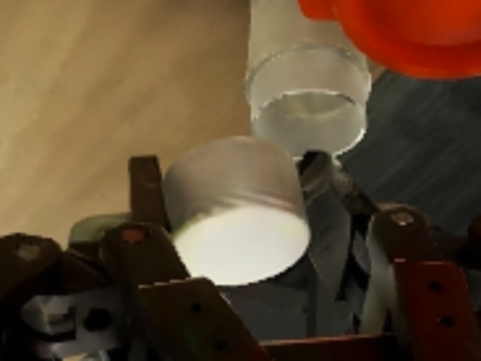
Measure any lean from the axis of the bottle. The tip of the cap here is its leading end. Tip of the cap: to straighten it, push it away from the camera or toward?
Toward
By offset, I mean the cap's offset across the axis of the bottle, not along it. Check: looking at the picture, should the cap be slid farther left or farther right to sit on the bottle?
Farther right
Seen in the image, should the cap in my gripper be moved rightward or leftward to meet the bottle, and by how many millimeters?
Rightward, 19.1 mm
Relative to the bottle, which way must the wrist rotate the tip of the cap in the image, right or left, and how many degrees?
Right, 11.5 degrees
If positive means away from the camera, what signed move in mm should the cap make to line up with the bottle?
-1.7 mm
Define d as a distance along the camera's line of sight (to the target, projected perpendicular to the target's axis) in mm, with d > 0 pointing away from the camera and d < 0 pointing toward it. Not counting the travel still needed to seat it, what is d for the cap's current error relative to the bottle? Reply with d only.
1.7
